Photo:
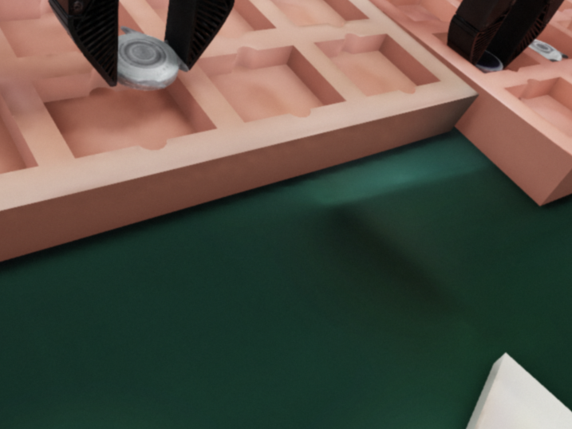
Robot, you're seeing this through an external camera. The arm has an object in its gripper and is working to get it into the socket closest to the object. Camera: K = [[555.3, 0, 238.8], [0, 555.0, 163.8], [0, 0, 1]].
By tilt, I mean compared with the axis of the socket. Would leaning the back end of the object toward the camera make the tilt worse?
Yes
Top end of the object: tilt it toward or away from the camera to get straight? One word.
away
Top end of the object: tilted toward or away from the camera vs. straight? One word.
toward
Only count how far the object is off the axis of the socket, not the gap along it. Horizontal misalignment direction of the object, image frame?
right
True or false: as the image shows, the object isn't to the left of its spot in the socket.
True
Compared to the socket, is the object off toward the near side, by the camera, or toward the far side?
Toward the far side, 24 mm.
